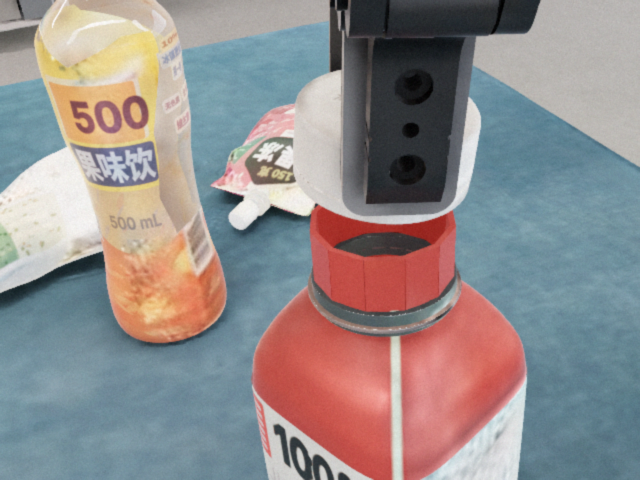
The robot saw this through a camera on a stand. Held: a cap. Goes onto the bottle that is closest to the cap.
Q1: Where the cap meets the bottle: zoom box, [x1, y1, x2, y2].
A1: [190, 70, 480, 360]
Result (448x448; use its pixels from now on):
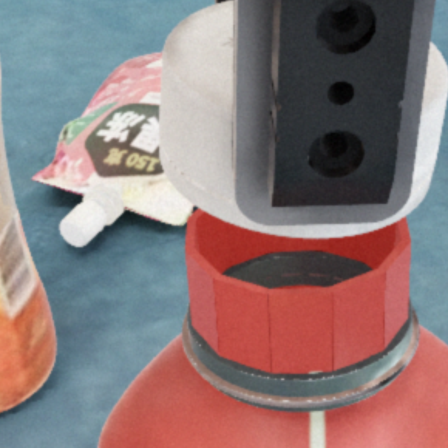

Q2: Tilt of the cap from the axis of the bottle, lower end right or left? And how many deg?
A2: left, 7 deg

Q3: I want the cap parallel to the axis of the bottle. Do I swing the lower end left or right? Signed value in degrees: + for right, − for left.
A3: +7

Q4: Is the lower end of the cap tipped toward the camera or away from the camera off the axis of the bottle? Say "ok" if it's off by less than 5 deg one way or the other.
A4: ok

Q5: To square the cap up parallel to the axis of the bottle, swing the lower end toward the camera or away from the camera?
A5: toward

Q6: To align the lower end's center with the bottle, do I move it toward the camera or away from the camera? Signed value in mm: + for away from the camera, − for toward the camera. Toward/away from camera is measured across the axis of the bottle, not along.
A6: -1.6

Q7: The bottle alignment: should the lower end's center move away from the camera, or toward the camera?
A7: toward

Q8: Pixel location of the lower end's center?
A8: (294, 159)

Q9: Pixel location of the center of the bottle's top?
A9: (295, 229)

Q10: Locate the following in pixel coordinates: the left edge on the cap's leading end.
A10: (159, 149)

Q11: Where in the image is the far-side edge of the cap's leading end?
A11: (293, 93)

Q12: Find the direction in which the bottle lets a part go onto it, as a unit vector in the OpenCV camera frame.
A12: [0.07, 0.83, 0.56]

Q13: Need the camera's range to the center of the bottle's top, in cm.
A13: 17.6 cm

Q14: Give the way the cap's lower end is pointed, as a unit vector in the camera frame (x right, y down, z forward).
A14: [-0.06, 0.79, 0.61]

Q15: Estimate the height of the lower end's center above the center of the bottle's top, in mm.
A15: 11.3 mm

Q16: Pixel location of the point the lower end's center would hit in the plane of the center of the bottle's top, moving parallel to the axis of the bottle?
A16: (296, 223)
